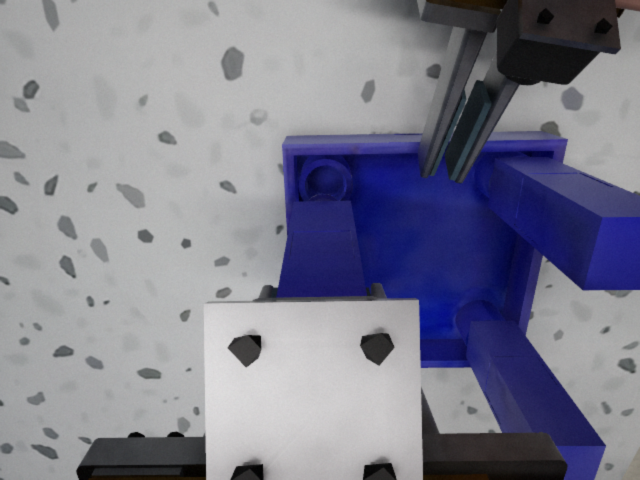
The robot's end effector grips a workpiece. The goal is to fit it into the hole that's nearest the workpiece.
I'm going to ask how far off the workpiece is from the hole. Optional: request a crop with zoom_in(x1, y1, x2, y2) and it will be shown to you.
zoom_in(230, 150, 400, 320)
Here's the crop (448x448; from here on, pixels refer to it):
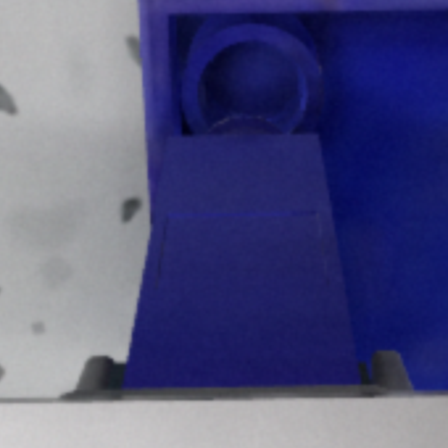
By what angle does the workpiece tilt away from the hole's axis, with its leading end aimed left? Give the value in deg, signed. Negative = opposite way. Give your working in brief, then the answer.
Leading end at (244, 156)
50 mm back along its center line: (244, 258)
If it were straight, that would be at (242, 246)
The difference has a component of 2.2 px right
At about 5.47 px/mm, that's 2.2 / 5.47 = 0.4 mm
Its back end leans asin(0.4 / 50) = 0° that way
So: 0
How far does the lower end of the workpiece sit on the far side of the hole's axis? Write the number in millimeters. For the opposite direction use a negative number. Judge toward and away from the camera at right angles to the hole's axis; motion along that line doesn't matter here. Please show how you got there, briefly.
Leading end at (244, 156), hole at (252, 95)
Gap along the axis ≈ 8.0 mm
Pushed straight in, it lands at (245, 145)
Its miss has a component of 50.4 px farther from the camera
Scale that way ≈ 4.19 px/mm
Offset = 50.4 / 4.19 = 12.0 mm
So: 12.0
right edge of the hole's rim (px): (307, 96)
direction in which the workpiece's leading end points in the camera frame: [0.01, -0.44, 0.90]
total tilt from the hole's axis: 3°
